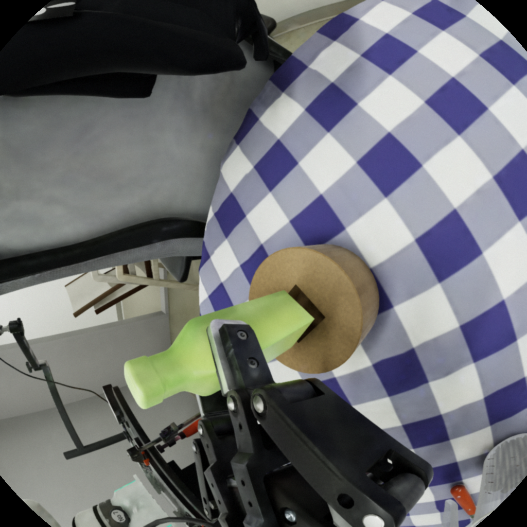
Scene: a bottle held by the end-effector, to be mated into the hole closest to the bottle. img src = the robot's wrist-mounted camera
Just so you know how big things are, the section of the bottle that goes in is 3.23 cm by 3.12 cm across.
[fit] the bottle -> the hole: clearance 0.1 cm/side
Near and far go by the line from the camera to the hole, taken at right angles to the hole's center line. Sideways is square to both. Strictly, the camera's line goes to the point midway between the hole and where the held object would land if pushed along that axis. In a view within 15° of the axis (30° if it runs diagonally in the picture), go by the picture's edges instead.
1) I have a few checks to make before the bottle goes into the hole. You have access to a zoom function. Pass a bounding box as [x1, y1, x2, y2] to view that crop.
[160, 200, 400, 440]
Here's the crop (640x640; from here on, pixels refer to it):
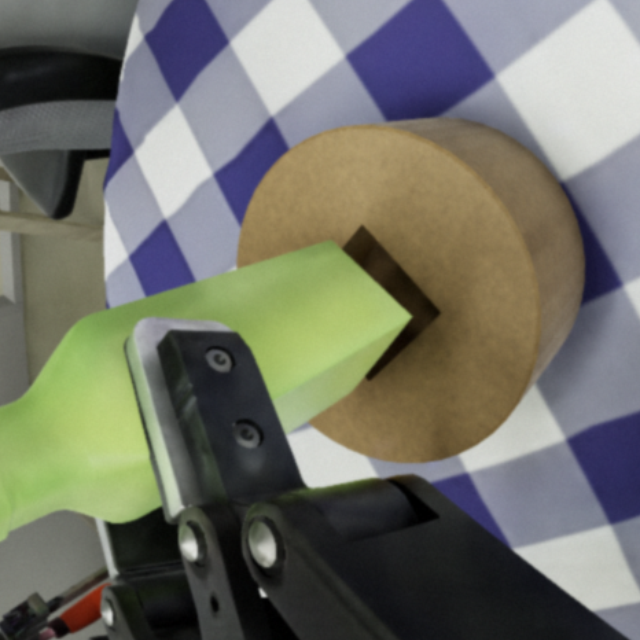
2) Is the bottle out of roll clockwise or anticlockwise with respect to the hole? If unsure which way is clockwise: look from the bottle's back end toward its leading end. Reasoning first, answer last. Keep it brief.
Across its leading end, its midline runs from (311, 279) to (384, 352)
Matched to the hole, that would run from (313, 275) to (381, 355)
So it's rolled about 6° anticlockwise
=> anticlockwise
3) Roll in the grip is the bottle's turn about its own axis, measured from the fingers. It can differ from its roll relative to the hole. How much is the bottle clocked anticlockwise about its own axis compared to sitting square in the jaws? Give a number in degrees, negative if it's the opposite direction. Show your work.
Across its leading end, its midline runs from (311, 279) to (384, 352)
Square in the fingers, that would run from (312, 277) to (383, 354)
So it's rolled about 3° anticlockwise
=> 3
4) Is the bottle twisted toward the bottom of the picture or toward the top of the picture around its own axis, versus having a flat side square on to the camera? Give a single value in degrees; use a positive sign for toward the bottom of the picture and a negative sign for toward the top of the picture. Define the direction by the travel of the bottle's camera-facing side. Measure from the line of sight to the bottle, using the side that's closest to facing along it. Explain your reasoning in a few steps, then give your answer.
Across its leading end, its midline runs from (311, 279) to (384, 352)
Square to the camera, that would run from (322, 268) to (372, 362)
So it's rolled about 21° toward the top of the picture
=> -21
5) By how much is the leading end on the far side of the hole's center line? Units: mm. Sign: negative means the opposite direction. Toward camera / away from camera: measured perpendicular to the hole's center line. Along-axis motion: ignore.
2.5
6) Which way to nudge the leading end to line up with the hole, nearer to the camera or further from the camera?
nearer
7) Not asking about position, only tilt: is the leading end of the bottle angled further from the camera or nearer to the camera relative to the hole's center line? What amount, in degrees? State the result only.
0 deg
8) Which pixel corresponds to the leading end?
(347, 315)
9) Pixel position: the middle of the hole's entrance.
(366, 305)
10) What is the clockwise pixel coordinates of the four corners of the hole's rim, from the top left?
(362, 223), (441, 313), (369, 381), (300, 298)
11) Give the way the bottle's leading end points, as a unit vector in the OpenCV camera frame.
[0.64, -0.11, 0.76]
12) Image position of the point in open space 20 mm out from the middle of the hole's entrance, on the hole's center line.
(325, 327)
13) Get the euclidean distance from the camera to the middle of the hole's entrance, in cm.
17.9 cm
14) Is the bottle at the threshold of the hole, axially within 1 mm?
no
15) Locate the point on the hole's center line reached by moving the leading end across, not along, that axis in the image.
(353, 312)
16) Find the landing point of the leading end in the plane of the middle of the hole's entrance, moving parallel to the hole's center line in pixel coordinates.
(359, 308)
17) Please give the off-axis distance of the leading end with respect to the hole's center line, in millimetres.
2.5 mm
